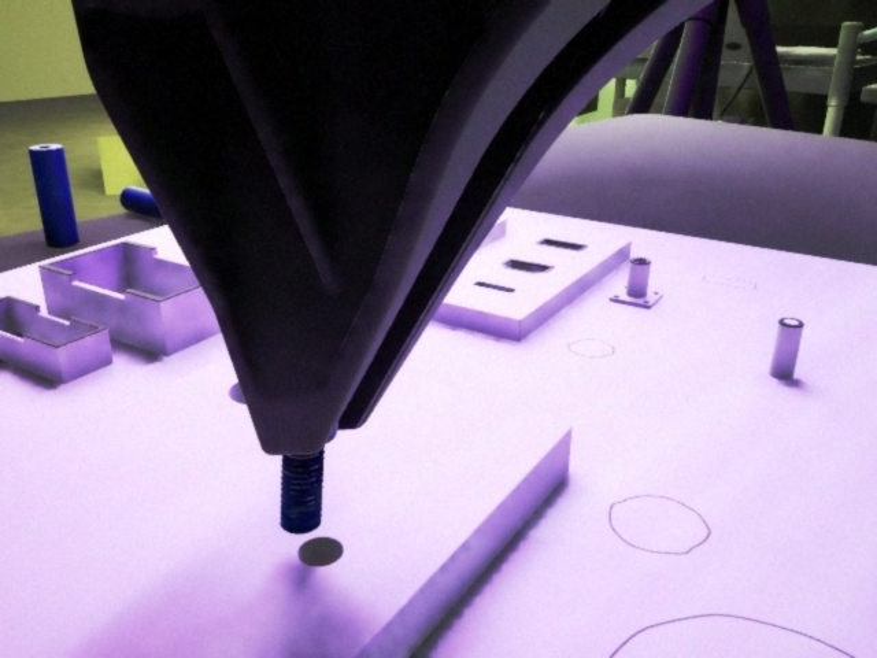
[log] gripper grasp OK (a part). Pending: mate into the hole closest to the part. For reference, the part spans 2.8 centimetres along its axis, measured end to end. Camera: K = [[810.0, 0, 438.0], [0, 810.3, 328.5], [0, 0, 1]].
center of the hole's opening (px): (320,551)
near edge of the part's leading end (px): (301,535)
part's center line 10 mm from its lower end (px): (302,478)
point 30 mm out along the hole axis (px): (312,419)
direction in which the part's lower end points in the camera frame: [-0.09, 0.93, 0.34]
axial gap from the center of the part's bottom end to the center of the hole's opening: 7 mm
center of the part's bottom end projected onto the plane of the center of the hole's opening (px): (302,552)
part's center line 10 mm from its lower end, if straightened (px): (297,480)
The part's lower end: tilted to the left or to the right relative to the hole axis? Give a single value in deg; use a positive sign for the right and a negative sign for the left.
-5
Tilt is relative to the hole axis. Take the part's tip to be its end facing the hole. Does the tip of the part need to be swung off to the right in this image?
Yes.
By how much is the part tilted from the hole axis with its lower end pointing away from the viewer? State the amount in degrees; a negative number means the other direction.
-2
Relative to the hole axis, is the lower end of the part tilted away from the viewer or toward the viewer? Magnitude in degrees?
2 degrees toward
